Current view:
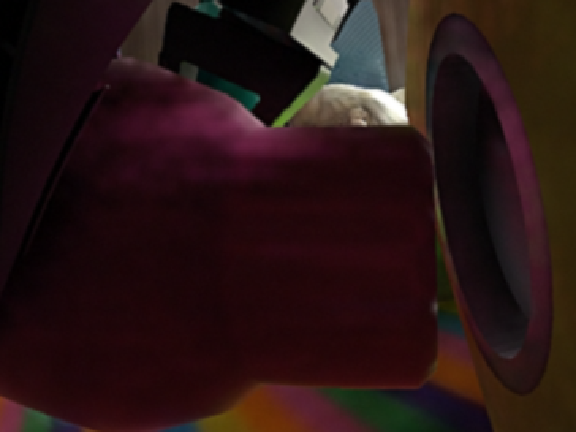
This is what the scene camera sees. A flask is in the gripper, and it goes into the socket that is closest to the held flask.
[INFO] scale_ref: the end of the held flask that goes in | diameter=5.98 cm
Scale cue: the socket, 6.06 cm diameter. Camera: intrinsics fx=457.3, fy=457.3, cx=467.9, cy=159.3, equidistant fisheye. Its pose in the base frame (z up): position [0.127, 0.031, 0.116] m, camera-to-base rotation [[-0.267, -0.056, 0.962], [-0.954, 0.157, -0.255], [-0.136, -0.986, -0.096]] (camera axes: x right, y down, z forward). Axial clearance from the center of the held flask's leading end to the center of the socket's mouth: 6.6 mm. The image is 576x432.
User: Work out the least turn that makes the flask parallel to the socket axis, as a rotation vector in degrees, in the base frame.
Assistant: [-8, 0, 9]
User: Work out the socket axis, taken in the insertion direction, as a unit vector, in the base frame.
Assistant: [0.00, -1.00, 0.00]
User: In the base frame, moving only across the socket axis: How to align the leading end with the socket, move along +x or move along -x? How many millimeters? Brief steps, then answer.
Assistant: Move down in the image ≈ -8.6 mm, along [-0.25, 0.00, -0.97]
Move farther from the camera ≈ -16.5 mm, along [0.97, 0.00, -0.25]
x: -8.6 × -0.25 + -16.5 × 0.97 = -13.9 mm
=> -x, 13.9 mm
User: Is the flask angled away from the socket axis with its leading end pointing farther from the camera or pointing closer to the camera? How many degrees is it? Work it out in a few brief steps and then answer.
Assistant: If it were straight, the flask would be seen about 82° from end-on
It's seen about 88° from end-on
Its back end leans 88 - 82 = 6° farther from the camera, so its leading end points closer to the camera
=> Closer, 6 degrees
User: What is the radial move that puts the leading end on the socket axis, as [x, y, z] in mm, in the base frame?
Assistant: [-13.8, 0.0, 12.4]
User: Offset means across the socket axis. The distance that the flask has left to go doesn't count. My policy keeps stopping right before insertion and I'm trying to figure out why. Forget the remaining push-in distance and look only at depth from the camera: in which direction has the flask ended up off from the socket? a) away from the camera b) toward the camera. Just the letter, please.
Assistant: a
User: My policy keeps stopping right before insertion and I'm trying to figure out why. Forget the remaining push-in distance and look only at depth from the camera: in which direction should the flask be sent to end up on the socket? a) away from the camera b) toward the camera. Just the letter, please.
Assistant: b
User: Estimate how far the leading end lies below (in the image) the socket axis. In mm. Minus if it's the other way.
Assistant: 8.6
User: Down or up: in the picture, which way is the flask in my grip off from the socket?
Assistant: down
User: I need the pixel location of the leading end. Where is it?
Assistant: (431, 256)
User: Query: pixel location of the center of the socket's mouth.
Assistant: (468, 208)
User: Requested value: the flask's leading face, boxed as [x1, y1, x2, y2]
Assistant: [428, 135, 438, 376]
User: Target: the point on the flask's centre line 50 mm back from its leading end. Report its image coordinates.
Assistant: (225, 253)
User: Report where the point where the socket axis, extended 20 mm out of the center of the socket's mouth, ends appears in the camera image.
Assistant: (367, 226)
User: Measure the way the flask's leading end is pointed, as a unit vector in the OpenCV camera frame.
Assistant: [0.99, -0.01, 0.11]
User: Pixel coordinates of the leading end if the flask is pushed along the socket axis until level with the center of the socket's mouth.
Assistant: (459, 250)
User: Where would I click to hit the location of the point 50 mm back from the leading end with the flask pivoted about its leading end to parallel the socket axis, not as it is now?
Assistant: (220, 292)
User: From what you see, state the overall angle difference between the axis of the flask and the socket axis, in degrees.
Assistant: 12 degrees
